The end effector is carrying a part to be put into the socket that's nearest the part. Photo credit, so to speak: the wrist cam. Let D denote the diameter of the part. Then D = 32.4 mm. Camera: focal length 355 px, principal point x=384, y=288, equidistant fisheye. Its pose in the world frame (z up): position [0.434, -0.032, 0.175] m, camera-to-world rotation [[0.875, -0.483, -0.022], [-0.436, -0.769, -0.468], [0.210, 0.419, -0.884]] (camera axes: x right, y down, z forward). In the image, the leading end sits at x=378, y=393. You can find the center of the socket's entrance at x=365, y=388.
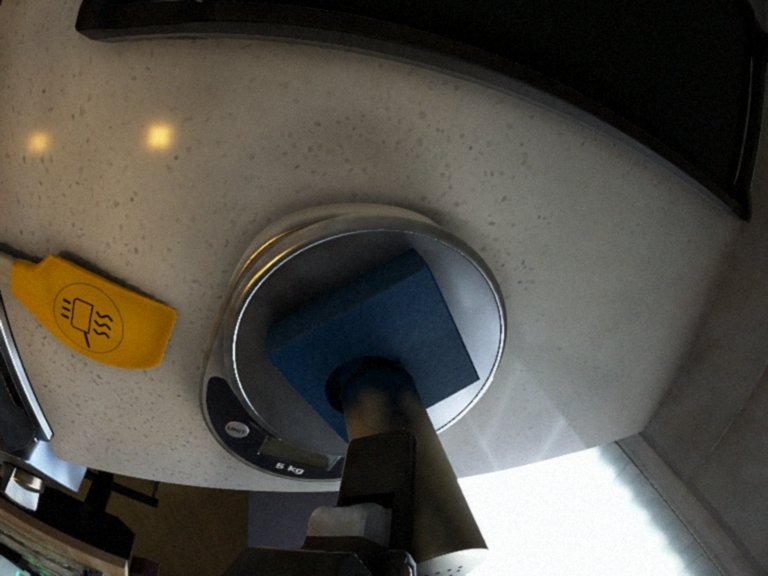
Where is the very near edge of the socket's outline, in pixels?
x=356, y=357

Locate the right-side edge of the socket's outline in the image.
x=404, y=377

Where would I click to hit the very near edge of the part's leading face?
x=370, y=365

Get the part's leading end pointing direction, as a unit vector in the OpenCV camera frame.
[-0.21, -0.41, 0.89]

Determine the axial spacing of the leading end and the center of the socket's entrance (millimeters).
2.7 mm

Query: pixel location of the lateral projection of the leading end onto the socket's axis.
x=366, y=392

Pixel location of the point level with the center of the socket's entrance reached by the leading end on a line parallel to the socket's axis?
x=376, y=389

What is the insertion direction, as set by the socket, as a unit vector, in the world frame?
[0.00, 0.00, -1.00]

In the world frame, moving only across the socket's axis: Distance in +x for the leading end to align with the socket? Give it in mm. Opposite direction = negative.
-3.8

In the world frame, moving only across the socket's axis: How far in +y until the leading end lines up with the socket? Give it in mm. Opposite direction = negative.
3.7

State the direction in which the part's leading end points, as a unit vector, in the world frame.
[-0.01, -0.01, -1.00]

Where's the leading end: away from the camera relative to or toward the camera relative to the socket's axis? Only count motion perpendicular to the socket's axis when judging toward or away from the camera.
away
